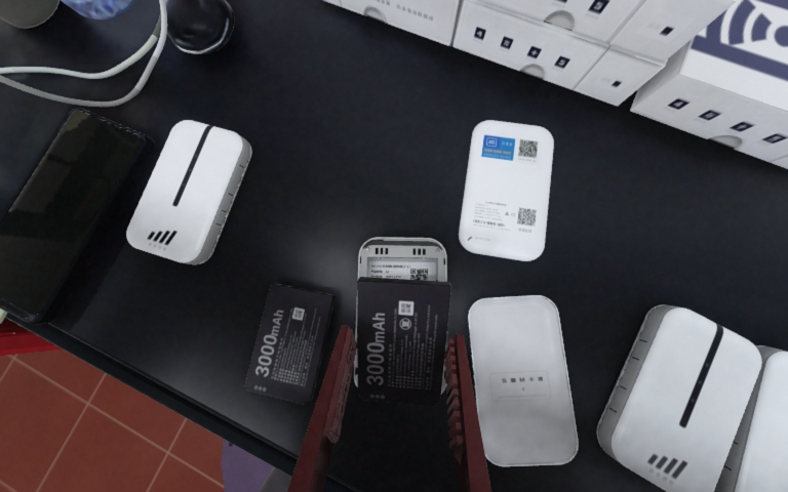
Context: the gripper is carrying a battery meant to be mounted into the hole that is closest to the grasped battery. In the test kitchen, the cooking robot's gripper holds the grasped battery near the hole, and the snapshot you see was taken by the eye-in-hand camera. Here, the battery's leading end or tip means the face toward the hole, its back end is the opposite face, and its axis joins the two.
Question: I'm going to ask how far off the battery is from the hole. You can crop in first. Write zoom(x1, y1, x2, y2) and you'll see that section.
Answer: zoom(240, 200, 530, 490)
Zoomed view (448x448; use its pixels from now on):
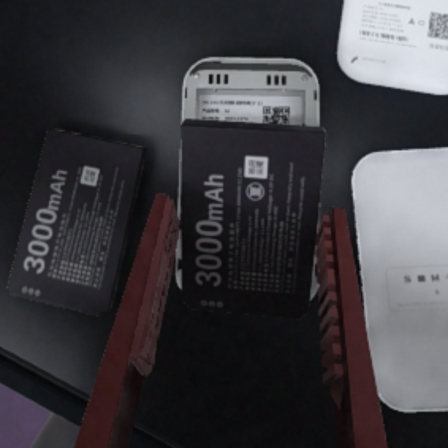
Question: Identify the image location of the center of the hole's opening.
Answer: [248, 176]
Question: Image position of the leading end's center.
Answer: [248, 216]
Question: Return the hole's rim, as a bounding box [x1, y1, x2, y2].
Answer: [188, 87, 306, 273]
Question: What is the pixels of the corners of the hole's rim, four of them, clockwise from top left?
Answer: [195, 87], [306, 89], [306, 273], [188, 268]
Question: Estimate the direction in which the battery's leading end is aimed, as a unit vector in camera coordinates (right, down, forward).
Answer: [0.07, -0.24, 0.97]
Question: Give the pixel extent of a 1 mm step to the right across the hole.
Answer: 2.3
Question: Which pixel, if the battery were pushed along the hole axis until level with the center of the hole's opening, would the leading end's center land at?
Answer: [249, 203]
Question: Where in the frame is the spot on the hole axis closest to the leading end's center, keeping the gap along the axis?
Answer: [247, 185]
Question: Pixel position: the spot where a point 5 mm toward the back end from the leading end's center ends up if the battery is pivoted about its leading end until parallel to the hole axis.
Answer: [248, 220]
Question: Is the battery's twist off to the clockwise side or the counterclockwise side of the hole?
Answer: clockwise
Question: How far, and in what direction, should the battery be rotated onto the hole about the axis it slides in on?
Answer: 2.0 degrees counterclockwise
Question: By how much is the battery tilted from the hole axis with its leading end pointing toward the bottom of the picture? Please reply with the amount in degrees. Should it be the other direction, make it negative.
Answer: -21.9
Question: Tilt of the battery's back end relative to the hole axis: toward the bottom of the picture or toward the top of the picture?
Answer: down
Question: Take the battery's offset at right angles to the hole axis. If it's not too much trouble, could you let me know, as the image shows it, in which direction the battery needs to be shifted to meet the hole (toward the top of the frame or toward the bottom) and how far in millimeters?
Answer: Toward the top of the frame, 11 mm
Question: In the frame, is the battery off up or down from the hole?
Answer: down
